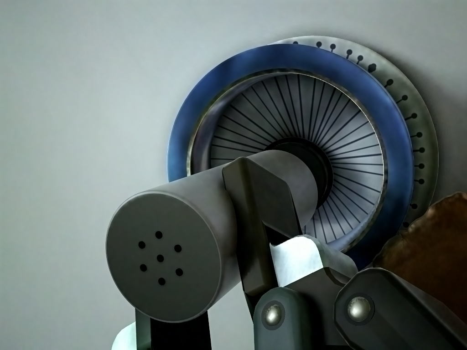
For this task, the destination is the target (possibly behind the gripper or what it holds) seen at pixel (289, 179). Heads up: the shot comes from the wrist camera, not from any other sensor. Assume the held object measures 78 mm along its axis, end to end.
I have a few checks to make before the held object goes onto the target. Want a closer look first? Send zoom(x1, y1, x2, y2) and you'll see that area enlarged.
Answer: zoom(100, 80, 340, 320)
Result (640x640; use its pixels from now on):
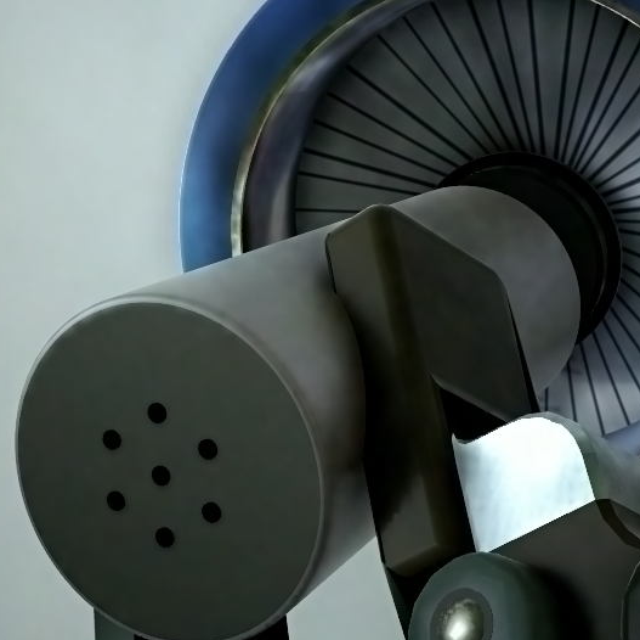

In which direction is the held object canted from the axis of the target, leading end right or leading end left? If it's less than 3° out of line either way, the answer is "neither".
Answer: Right

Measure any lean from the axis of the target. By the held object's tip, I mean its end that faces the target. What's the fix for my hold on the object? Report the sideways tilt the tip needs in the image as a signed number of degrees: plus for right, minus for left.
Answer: -6°

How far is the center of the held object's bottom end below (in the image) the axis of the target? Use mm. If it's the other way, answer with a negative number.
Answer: 0.5

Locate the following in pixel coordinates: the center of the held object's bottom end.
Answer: (467, 301)

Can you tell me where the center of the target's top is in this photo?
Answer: (505, 265)

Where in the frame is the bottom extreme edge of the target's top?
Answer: (503, 361)

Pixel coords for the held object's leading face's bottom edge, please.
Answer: (465, 412)

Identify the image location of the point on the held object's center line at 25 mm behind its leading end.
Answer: (397, 340)

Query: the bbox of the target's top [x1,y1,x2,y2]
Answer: [411, 169, 602, 360]

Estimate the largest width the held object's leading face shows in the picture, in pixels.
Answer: 232

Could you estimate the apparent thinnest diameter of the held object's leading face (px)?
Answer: 213

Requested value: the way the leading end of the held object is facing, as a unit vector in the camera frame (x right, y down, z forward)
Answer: [0.41, -0.16, 0.90]

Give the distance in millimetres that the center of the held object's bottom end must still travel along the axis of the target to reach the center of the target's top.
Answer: 25.3 mm

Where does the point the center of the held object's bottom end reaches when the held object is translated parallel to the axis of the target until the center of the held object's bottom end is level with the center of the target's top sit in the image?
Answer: (504, 268)
